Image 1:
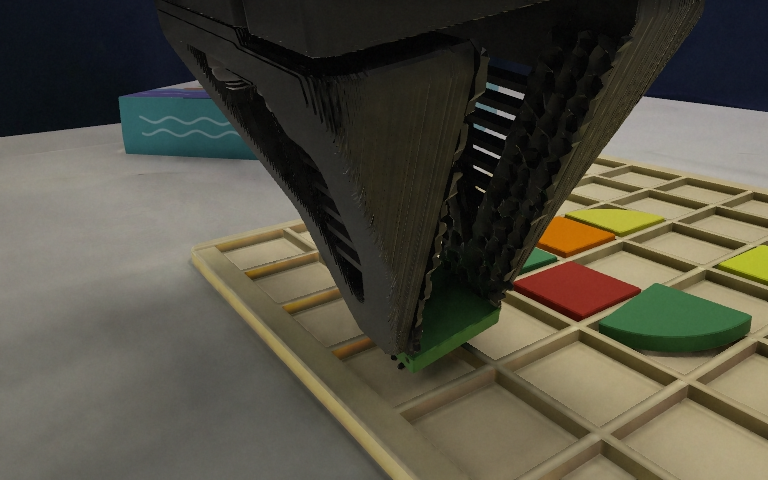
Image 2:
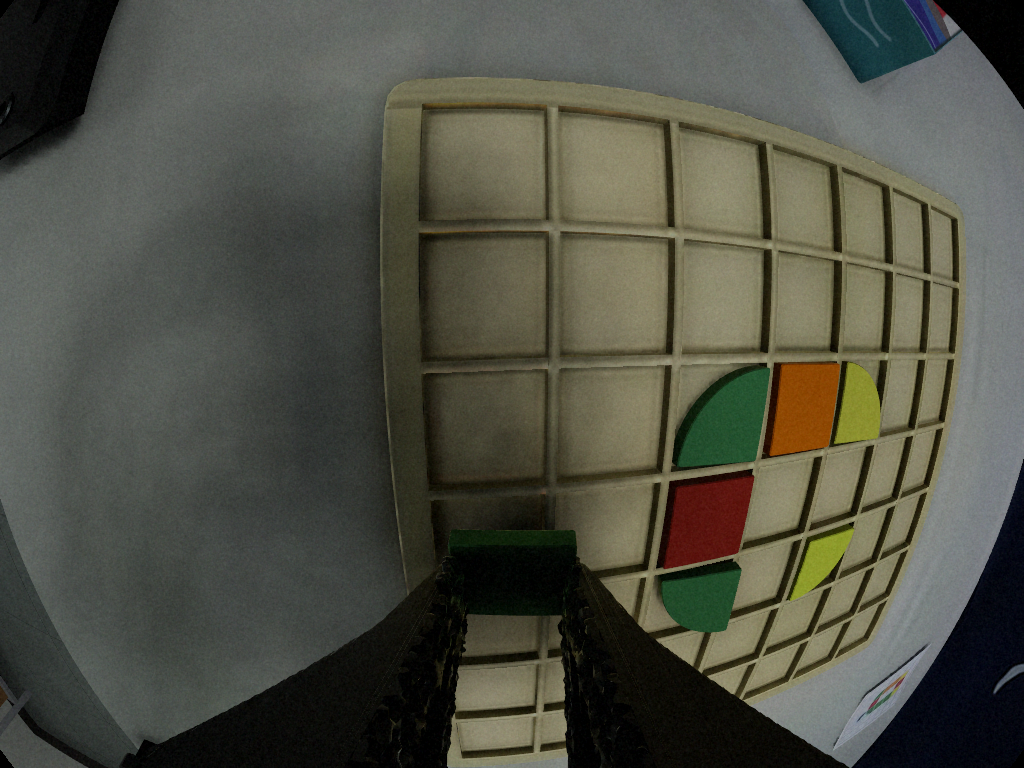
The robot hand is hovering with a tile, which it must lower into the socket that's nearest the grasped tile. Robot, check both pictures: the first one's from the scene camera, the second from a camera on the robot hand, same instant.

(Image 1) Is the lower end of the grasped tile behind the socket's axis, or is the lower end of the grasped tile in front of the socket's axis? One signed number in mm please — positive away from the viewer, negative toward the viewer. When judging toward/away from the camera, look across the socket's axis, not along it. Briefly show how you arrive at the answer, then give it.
Image 1: leading end at (422, 314), socket at (407, 357)
Image 2: leading end at (514, 568), socket at (489, 546)
Let g be the gap along the axis, d the offset away from image 1's camera, and s the offset to the right in image 1
s ≈ 3.9 mm
In image 1 it looks 10.2 mm out along the axis: 0.84 g + 0.54 d - 0.01 s = 10.2
In image 2 it looks 5.7 mm out along the axis: 0.55 g - 0.64 d + 0.54 s = 5.7
Solving: g = 10.2 mm, d = 3.1 mm
Final answer: 3.1

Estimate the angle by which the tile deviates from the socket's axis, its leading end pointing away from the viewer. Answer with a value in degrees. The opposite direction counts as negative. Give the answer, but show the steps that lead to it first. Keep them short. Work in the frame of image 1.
If it were straight, the tile would be seen about 61° from end-on
It's seen about 44° from end-on
Its rear end leans 61 - 44 = 17° toward the viewer, so its leading end points away from the viewer
Final answer: 17

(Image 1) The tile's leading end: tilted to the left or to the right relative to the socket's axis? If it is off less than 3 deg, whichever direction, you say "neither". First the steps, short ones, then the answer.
Leading end at (422, 314)
10 mm back along its center line: (423, 283)
If it were straight, that would be at (421, 276)
The difference has a component of 1.2 px to the right
At about 4.33 px/mm, that's 1.2 / 4.33 = 0.3 mm
Its rear end leans asin(0.3 / 10) = 2° that way, so its leading end points to the left
Final answer: neither

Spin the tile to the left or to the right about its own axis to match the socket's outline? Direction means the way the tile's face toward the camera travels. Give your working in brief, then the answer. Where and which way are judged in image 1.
Across its leading end, its midline runs from (378, 338) to (462, 291)
Matched to the socket, that would run from (377, 337) to (463, 292)
So it's rolled about 2° to the right
Final answer: Left
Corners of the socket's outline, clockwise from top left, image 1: (329, 351), (418, 318), (489, 364), (392, 408)
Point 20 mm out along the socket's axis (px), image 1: (405, 282)
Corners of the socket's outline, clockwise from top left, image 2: (427, 499), (546, 493), (543, 585), (437, 592)
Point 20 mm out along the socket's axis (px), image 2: (496, 598)
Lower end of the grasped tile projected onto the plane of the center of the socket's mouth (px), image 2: (509, 544)
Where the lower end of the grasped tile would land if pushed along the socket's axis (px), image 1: (422, 350)
